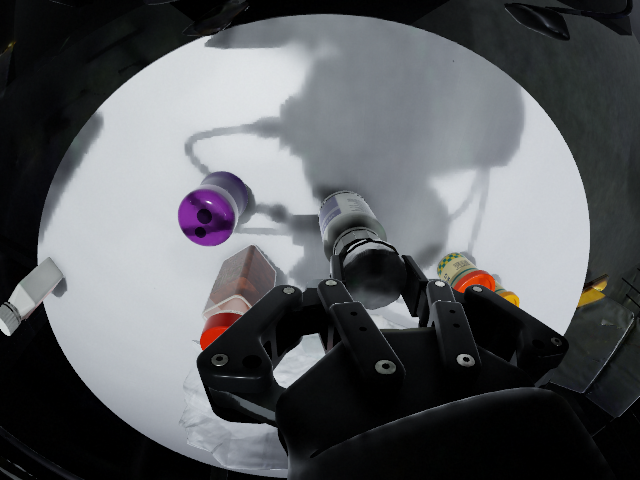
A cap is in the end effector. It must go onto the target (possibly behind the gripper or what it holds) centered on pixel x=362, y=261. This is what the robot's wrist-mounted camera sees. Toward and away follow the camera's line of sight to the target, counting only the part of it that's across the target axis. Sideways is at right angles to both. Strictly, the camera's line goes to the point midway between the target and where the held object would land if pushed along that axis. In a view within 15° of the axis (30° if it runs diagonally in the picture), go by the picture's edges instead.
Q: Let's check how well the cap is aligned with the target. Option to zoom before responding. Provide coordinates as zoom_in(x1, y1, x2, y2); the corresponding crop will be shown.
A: zoom_in(290, 200, 410, 320)
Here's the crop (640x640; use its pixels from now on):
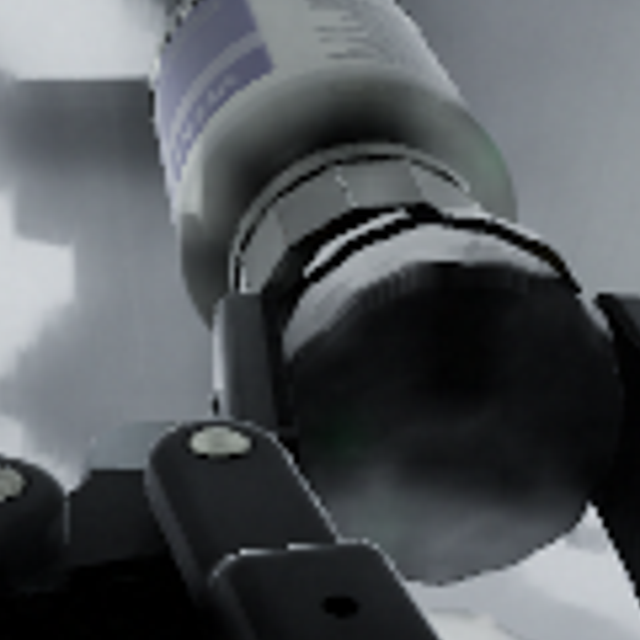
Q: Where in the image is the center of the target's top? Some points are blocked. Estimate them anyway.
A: (386,326)
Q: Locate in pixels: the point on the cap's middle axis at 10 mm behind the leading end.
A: (446,410)
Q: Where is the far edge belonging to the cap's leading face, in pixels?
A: (486,513)
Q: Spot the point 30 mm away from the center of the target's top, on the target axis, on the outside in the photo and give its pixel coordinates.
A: (443,473)
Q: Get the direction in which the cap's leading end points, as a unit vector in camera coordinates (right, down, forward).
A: [0.00, -0.29, 0.96]
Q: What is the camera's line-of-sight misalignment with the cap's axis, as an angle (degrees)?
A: 25
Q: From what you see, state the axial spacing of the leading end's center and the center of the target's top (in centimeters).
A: 1.31
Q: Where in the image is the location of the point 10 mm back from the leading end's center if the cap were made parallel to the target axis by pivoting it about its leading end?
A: (451,424)
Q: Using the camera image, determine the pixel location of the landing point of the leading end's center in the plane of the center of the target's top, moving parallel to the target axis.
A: (405,315)
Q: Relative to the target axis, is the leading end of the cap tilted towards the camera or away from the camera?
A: away
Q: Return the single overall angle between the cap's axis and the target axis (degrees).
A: 11
